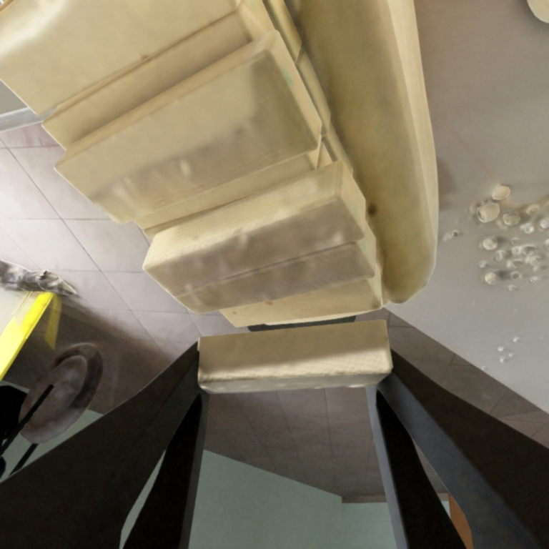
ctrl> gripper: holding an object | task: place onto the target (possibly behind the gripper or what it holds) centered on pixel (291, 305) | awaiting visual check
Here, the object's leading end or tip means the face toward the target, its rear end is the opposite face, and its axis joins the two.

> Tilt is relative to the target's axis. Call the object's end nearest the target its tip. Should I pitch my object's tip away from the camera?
Yes.
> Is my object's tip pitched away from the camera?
No.
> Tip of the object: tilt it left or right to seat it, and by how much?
Right by 10°
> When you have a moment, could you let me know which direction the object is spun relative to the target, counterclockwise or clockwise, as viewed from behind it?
Clockwise
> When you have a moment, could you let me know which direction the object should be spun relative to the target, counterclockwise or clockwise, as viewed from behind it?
Counterclockwise
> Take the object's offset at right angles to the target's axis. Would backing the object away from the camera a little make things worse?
Yes
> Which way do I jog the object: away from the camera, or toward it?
toward
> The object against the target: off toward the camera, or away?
away
